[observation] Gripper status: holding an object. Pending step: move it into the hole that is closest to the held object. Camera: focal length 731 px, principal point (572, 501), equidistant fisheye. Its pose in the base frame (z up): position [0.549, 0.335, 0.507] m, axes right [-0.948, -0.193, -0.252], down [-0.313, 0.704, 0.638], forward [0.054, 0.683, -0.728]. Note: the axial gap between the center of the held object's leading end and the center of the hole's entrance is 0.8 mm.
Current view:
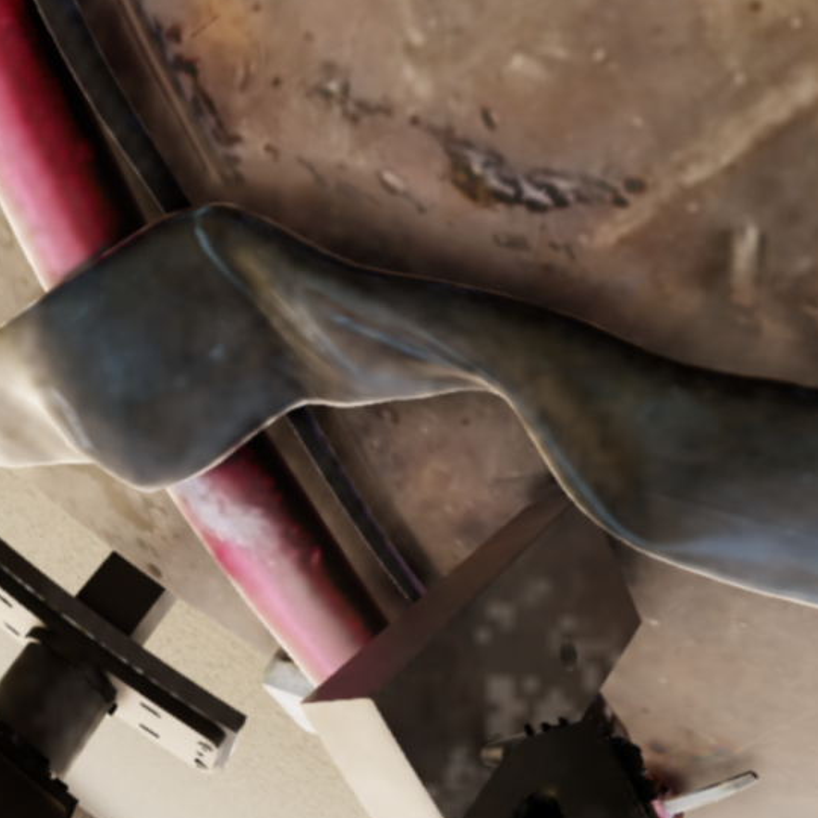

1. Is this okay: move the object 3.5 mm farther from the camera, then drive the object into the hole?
Yes. It's already straight, so go ahead.

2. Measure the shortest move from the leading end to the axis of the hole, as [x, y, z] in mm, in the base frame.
[-1.9, 2.1, -2.0]

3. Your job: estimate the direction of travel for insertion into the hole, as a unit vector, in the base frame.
[0.74, 0.67, 0.00]

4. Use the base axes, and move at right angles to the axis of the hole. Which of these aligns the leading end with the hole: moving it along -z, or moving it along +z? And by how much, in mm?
2.0 mm -z

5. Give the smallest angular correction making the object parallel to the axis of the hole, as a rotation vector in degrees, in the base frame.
[-1, 1, -1]
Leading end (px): (486, 753)
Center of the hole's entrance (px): (495, 753)
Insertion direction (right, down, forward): [-0.83, 0.24, 0.50]
